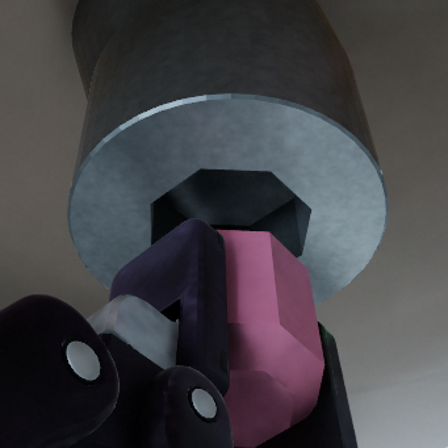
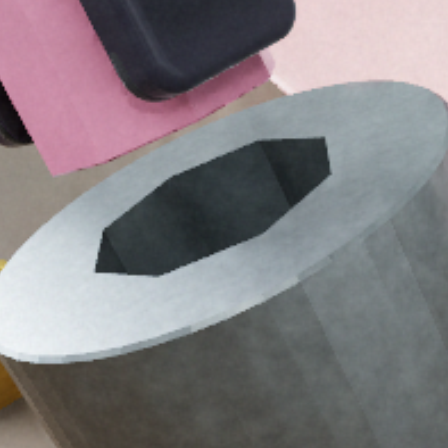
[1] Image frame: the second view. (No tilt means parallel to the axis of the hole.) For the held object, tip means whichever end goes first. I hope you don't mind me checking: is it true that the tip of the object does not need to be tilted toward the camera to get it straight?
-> Yes
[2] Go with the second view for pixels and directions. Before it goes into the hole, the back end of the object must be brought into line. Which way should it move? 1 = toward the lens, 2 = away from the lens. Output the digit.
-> 1
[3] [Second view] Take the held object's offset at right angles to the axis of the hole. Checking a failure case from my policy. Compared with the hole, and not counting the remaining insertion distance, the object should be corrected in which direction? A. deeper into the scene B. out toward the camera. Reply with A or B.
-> A
